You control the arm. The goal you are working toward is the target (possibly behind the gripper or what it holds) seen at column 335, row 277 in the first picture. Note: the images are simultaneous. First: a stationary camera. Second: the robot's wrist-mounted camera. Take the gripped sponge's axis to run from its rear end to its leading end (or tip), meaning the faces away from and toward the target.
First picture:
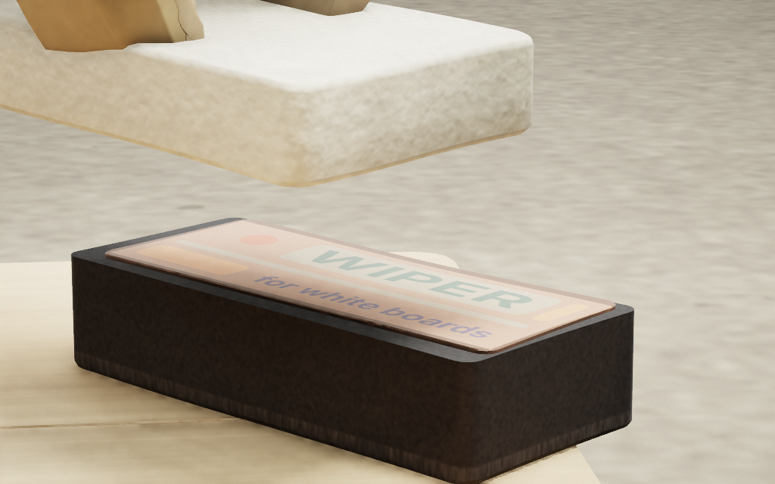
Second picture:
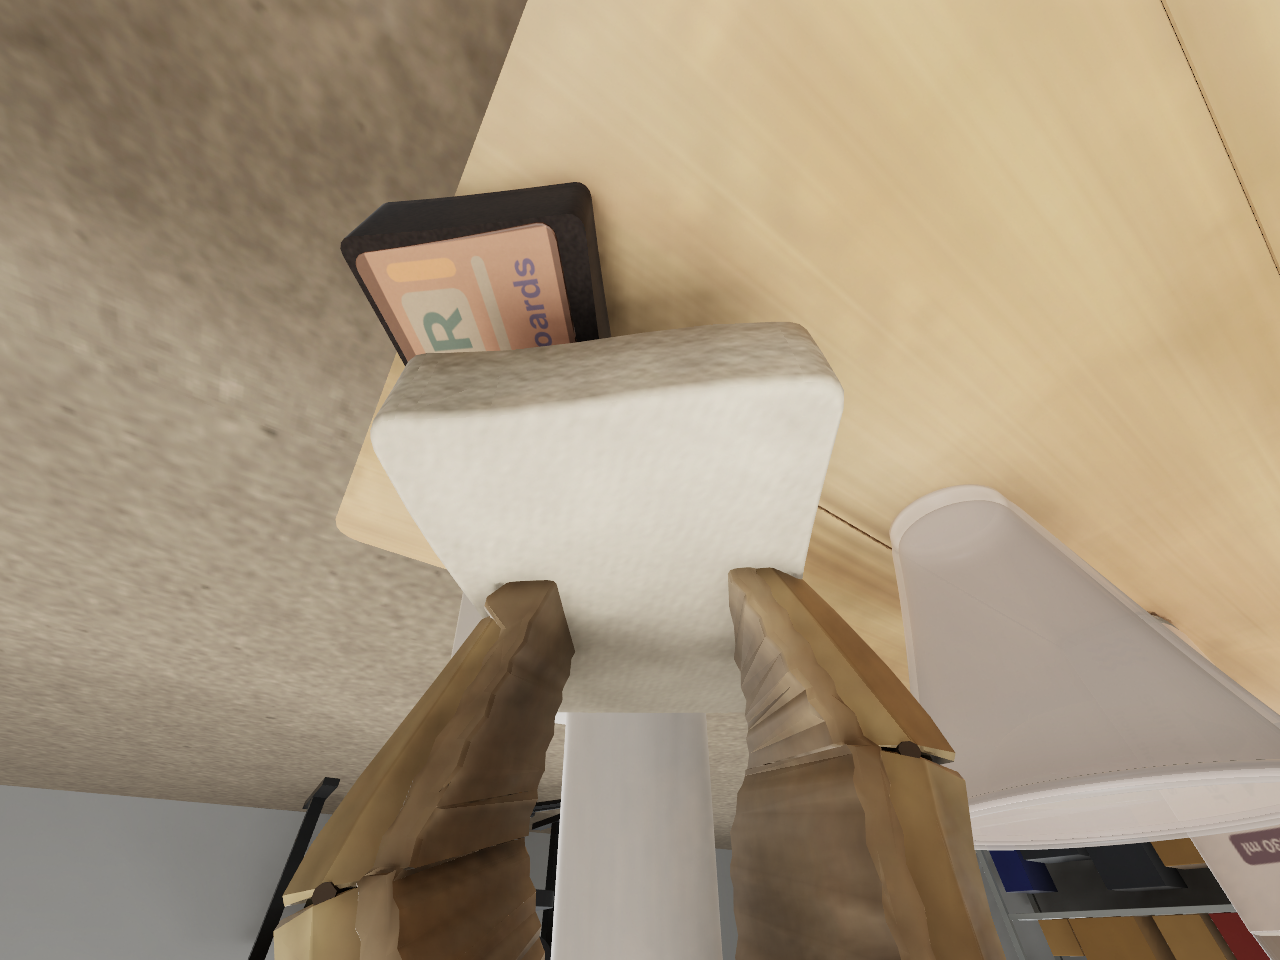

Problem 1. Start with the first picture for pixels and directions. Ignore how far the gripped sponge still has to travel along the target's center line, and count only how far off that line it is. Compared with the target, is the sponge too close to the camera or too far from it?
Too close
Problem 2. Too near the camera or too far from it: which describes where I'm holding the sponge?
Too near the camera.
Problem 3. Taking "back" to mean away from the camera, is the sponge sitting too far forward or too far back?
too far forward
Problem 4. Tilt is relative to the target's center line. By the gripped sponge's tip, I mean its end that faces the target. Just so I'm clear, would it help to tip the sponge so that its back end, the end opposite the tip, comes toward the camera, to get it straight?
No
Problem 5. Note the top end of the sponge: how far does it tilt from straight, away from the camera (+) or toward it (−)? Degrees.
-3°
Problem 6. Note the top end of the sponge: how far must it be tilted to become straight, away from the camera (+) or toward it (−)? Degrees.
3°
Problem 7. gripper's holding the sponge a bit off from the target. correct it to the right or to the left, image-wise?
to the right
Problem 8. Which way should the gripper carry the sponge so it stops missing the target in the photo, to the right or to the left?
It should carry it to the right.
